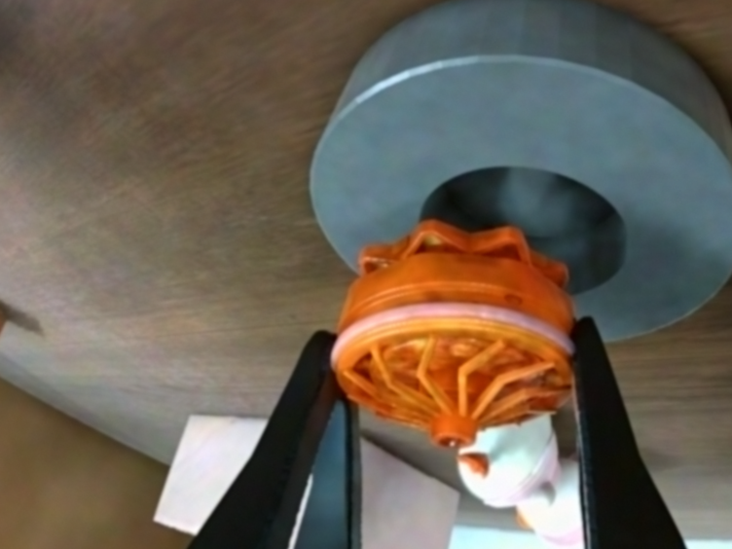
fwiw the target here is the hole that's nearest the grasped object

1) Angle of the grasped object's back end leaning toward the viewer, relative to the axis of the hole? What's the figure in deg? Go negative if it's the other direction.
3
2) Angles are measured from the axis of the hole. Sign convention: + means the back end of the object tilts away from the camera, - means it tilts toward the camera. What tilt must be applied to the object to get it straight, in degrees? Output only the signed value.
+3
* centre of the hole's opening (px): [522, 241]
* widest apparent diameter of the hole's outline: 212 px
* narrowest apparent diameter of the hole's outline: 129 px
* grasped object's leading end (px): [460, 289]
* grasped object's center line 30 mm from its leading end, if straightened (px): [433, 412]
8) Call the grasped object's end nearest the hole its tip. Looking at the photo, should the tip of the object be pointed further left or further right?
It should be pointed further right.
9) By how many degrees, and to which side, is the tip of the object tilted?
8° to the left
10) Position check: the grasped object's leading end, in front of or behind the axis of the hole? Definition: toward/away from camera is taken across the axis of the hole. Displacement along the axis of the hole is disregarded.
in front
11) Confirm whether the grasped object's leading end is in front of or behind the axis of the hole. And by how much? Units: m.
in front, 0.0041 m
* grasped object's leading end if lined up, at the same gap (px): [512, 308]
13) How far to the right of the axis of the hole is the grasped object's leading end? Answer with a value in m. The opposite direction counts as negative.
-0.0126
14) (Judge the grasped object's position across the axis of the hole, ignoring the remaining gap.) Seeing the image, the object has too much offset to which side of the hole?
The left
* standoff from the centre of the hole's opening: 0.0197 m
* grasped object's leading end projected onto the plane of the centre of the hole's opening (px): [474, 221]
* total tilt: 9 degrees
